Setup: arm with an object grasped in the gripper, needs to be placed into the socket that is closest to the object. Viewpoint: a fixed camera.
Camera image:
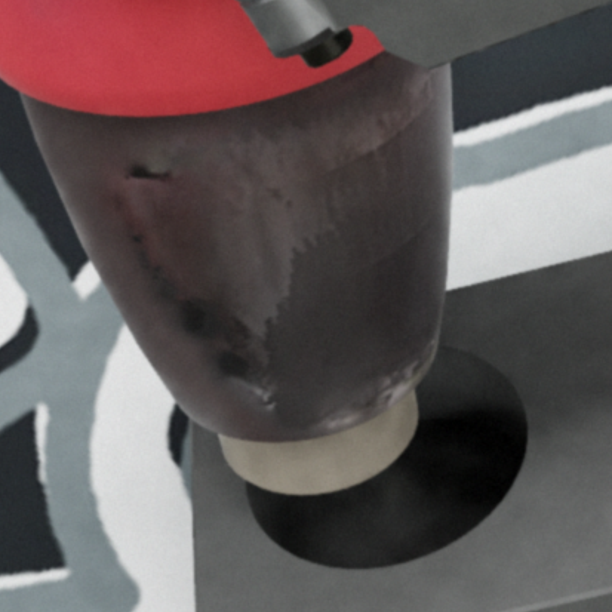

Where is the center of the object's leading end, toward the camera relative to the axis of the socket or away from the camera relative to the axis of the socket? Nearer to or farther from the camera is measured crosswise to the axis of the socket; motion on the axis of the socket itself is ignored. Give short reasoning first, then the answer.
Leading end at [320, 430], socket at [385, 451]
Gap along the axis ≈ 3.7 mm
Pushed straight in, it lands at [326, 444]
Its miss has a component of 28.4 px away from the camera
Scale that way ≈ 4.53 px/mm
Offset = 28.4 / 4.53 = 6.3 mm
Answer: Away

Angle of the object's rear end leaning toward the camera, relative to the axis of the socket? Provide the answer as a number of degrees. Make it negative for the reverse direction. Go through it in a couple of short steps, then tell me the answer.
If it were straight, the object would be seen about 44° from end-on
It's seen about 50° from end-on
Its rear end leans 50 - 44 = 6° away from the camera, so its leading end points toward the camera
Answer: -6

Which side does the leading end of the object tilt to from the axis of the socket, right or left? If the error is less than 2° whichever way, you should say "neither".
Left
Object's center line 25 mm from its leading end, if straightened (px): [276, 324]
